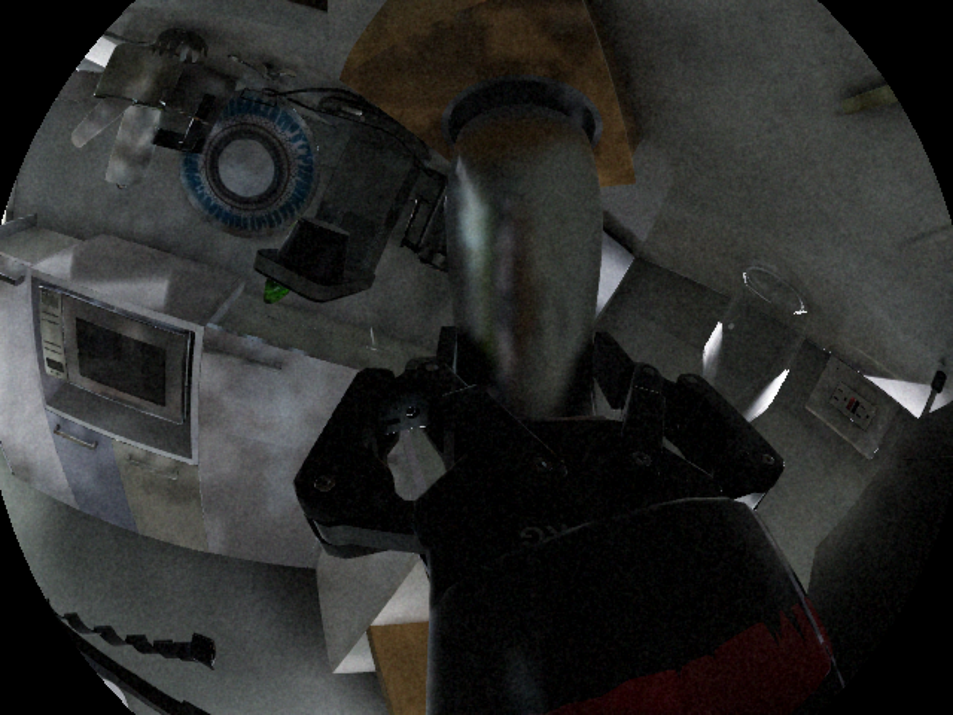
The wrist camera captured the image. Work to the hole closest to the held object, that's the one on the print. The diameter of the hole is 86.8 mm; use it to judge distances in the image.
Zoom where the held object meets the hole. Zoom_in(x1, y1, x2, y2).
zoom_in(300, 50, 800, 550)
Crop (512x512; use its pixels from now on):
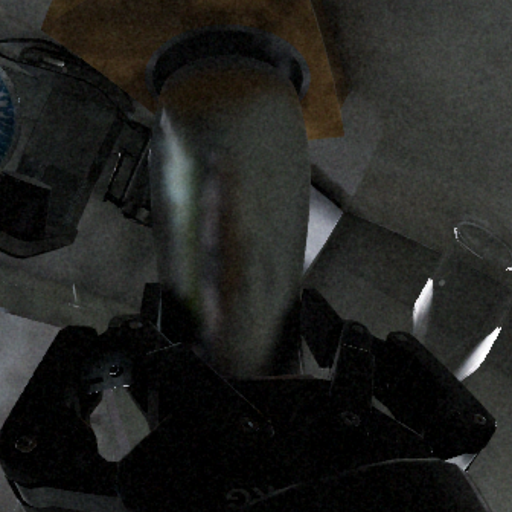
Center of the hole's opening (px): (227, 83)
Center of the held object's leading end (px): (228, 96)
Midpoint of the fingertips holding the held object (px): (229, 298)
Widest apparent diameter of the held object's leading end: 132 px
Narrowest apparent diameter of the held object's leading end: 75 px
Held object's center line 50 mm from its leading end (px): (230, 169)
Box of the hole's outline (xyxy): [152, 30, 302, 121]
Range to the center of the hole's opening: 21.7 cm
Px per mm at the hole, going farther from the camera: 1.0
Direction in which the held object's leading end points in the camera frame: [0.03, -1.00, 0.02]
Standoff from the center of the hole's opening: 5.7 mm
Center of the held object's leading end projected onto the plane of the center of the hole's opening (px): (228, 89)
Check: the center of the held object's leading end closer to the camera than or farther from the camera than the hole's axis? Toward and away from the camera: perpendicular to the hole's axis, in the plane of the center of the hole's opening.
Farther
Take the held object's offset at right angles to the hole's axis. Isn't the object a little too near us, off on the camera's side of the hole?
No
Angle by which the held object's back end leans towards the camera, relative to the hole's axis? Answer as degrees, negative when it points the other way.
-0.3
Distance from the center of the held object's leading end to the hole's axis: 6.6 mm
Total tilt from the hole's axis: 0.3 degrees
